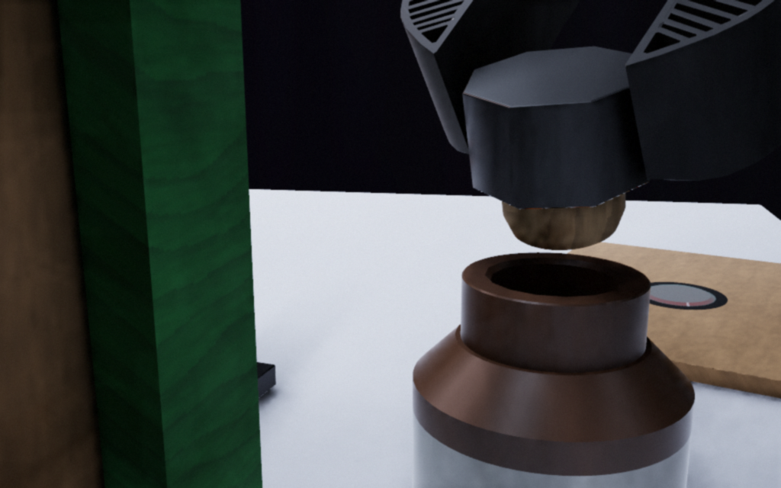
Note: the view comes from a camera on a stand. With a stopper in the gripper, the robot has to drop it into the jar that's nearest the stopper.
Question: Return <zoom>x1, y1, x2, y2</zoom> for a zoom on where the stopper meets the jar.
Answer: <zoom>350, 0, 690, 340</zoom>
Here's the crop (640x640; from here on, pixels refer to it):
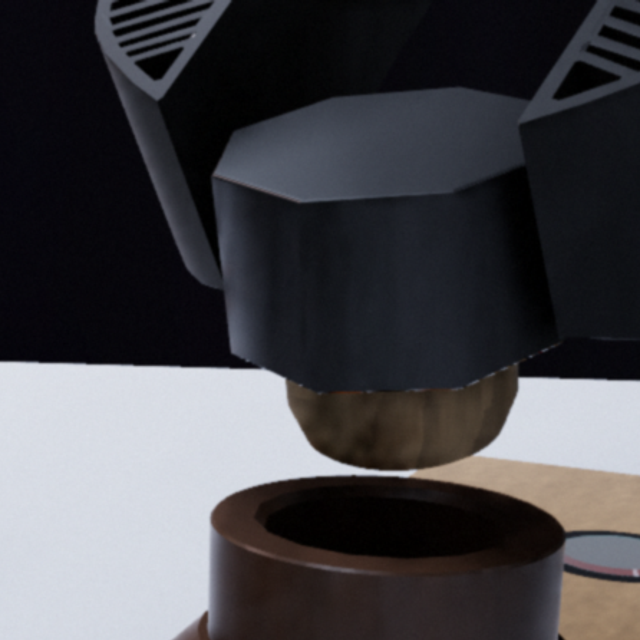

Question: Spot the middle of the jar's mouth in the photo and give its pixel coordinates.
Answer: (384, 518)

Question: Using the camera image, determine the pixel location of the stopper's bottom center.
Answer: (403, 424)

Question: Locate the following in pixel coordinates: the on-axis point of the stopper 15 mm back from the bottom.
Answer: (395, 283)

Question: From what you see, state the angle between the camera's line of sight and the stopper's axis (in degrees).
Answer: 62

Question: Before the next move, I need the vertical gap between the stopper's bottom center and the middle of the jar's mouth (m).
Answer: 0.009

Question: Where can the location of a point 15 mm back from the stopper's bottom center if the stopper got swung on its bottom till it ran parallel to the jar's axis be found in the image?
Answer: (410, 272)

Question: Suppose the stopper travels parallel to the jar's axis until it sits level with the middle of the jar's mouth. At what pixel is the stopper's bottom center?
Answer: (398, 510)

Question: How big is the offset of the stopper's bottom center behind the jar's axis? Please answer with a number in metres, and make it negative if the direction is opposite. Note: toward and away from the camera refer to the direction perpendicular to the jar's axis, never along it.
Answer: 0.003

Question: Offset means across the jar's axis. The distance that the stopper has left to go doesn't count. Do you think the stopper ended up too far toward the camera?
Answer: No

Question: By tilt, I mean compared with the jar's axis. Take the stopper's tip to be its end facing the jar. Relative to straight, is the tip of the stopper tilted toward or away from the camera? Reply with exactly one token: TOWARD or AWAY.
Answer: AWAY

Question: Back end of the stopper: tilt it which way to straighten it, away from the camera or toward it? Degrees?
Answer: Away from the camera, 15°

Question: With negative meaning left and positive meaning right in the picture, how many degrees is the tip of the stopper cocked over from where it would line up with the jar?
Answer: 5°

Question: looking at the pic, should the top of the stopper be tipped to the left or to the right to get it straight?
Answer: right

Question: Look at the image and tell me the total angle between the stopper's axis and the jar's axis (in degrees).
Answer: 16
